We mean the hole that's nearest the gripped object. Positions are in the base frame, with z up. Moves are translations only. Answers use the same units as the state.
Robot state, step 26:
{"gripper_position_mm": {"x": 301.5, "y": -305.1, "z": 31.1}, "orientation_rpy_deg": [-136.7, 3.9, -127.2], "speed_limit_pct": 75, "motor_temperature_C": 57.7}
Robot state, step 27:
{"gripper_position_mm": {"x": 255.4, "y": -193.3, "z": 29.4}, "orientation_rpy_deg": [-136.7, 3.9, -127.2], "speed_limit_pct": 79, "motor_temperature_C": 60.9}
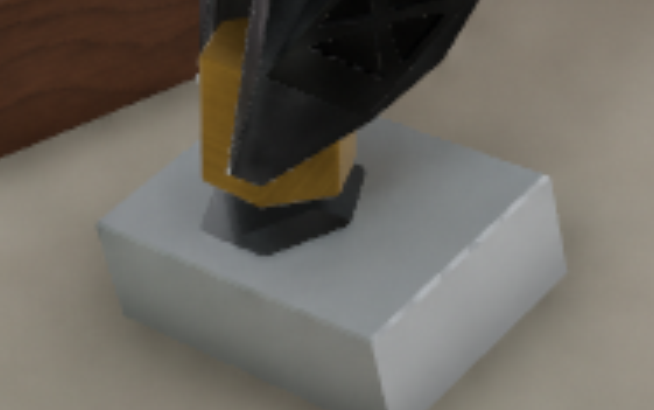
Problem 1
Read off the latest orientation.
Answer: [-136.7, 3.9, -127.2]
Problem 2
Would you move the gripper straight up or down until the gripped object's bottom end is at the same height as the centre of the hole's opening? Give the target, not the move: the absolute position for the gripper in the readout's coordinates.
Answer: {"x": 255.4, "y": -193.3, "z": 24.6}
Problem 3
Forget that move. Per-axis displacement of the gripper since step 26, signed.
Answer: {"x": -46.1, "y": 111.8, "z": -1.7}
